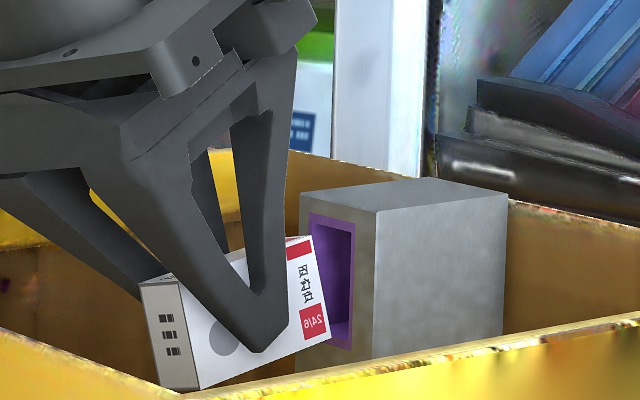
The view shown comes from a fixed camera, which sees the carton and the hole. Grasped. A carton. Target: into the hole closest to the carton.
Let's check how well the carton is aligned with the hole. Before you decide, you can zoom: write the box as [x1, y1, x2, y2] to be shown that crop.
[10, 20, 390, 400]
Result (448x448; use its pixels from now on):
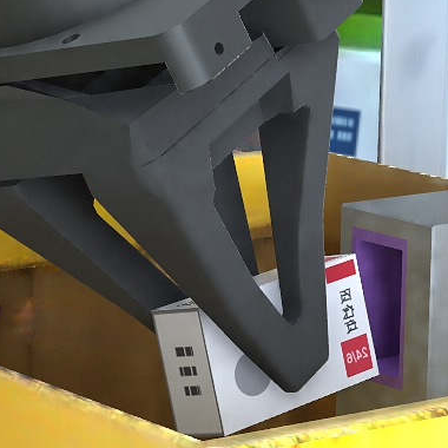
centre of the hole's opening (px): [377, 308]
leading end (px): [346, 314]
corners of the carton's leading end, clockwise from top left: [311, 256], [358, 252], [382, 373], [334, 375]
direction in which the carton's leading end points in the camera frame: [0.63, -0.21, 0.75]
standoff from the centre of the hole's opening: 15 mm
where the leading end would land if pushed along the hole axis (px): [396, 306]
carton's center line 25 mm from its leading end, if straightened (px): [261, 328]
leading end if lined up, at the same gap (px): [327, 316]
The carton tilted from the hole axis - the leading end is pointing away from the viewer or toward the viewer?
away
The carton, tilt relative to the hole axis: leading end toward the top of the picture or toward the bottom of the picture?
up
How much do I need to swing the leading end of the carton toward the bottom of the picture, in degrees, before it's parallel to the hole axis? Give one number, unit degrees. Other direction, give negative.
8
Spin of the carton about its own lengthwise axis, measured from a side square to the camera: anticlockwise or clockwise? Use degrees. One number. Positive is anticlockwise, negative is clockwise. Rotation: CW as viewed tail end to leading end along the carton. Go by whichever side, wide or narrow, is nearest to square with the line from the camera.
-12
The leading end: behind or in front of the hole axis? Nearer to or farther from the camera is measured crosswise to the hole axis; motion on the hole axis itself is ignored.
in front
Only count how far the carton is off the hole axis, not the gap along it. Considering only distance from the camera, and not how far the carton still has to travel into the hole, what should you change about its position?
Move it farther from the camera
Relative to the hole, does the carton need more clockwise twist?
Yes.
